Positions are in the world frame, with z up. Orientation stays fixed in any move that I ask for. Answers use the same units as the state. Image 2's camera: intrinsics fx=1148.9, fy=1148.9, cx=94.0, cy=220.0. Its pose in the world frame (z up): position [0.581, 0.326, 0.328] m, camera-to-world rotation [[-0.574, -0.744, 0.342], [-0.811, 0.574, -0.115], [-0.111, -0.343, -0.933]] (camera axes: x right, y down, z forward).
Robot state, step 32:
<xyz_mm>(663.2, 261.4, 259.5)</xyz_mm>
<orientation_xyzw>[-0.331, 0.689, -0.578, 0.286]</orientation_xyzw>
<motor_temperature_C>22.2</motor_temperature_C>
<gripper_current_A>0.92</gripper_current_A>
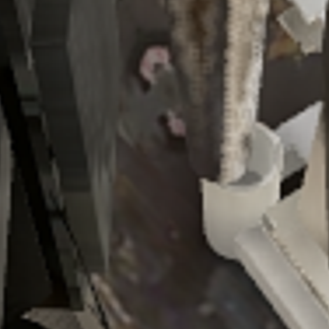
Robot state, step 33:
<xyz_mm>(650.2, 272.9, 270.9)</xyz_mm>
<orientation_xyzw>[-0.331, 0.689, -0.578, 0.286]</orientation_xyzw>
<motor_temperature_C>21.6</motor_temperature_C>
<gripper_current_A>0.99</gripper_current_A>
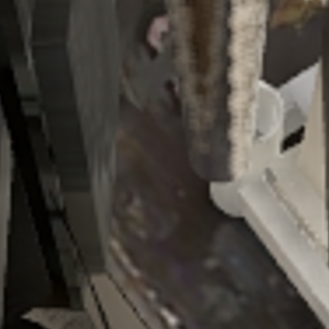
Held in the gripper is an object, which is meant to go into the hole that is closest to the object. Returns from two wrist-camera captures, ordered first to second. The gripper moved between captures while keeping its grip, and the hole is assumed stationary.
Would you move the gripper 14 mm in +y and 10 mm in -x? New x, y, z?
(640.2, 286.9, 270.9)
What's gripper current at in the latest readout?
0.99 A
